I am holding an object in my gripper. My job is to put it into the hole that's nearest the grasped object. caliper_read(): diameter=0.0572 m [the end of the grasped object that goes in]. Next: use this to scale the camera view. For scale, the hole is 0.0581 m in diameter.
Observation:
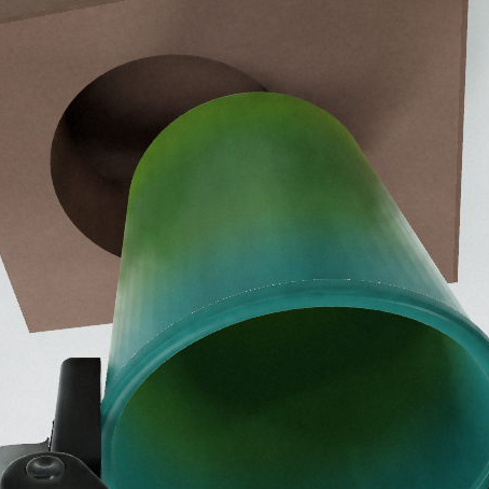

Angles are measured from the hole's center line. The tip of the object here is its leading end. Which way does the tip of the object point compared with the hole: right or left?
Left
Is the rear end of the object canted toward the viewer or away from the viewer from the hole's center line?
Toward
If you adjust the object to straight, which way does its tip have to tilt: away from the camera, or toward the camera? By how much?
Toward the camera, 2 degrees
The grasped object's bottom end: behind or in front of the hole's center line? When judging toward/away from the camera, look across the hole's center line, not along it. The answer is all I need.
In front
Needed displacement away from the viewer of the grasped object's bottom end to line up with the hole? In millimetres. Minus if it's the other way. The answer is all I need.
1
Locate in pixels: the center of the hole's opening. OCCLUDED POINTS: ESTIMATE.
(173, 171)
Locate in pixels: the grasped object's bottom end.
(245, 196)
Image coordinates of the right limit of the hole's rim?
(299, 166)
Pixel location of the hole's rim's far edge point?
(177, 268)
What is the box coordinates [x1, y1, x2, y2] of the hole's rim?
[50, 54, 298, 268]
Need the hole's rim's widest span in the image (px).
249 px
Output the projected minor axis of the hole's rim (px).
213 px
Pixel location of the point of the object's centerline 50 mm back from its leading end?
(278, 346)
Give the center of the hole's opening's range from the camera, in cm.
21.8 cm
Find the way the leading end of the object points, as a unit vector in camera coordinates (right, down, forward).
[-0.01, -0.65, 0.76]
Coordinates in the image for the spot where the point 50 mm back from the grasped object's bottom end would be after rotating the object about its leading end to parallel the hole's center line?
(256, 353)
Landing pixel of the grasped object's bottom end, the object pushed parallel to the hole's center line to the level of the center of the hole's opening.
(243, 166)
